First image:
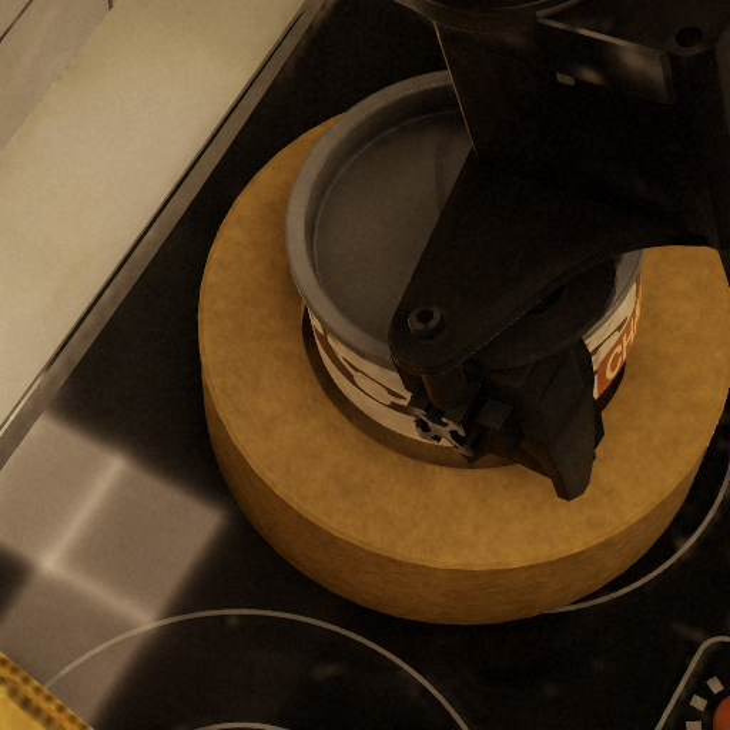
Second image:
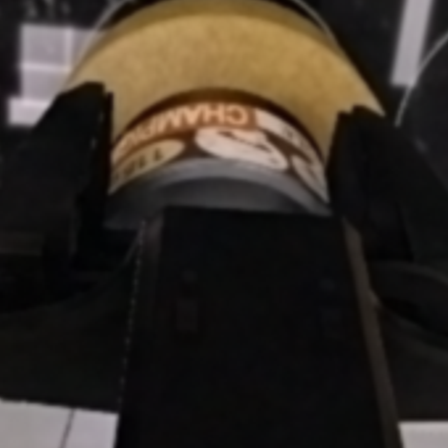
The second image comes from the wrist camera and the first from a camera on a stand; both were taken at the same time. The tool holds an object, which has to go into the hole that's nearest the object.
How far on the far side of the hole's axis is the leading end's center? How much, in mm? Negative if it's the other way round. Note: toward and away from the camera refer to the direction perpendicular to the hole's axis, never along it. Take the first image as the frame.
0
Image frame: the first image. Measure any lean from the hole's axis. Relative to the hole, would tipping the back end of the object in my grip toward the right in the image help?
Yes
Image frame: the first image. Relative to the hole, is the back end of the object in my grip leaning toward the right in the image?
No
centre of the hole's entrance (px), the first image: [467, 315]
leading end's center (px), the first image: [475, 300]
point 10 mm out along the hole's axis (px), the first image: [471, 291]
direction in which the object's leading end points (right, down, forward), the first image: [0.10, 0.47, 0.87]
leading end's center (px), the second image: [212, 202]
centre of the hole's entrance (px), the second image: [215, 195]
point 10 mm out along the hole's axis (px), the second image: [215, 212]
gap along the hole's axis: 6 mm
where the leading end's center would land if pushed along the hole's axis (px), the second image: [213, 192]
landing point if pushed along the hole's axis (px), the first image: [473, 314]
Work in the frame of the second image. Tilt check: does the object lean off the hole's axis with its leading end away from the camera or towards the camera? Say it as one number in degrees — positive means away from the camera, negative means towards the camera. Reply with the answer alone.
-8
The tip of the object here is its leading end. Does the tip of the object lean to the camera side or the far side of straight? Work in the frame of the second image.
It leans to the camera side, by 8°.
